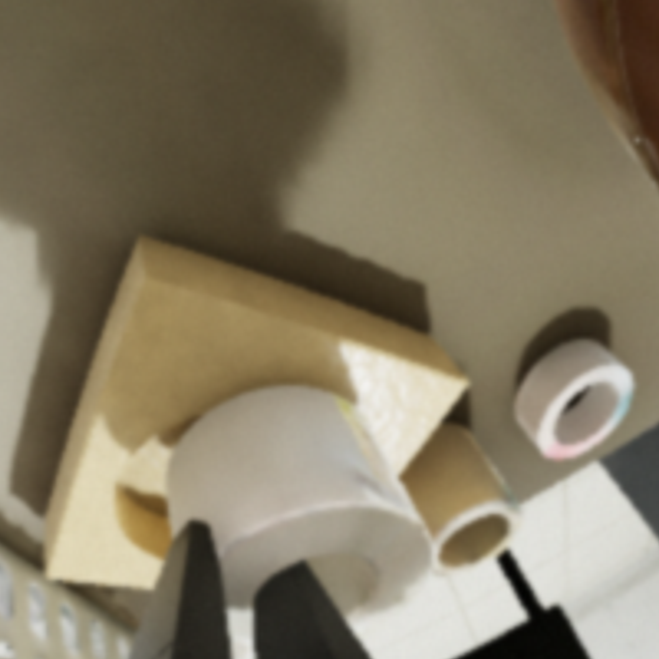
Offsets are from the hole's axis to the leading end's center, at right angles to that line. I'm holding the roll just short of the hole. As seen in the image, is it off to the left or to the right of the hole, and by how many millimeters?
To the right, 14.8 mm
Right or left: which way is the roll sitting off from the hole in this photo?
right
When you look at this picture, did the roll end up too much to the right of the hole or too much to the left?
right
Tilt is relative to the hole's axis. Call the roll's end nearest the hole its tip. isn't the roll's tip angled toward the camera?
no
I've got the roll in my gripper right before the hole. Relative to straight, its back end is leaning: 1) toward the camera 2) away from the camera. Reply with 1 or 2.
1
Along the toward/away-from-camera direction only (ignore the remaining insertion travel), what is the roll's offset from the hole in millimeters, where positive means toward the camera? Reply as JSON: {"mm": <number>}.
{"mm": 6.4}
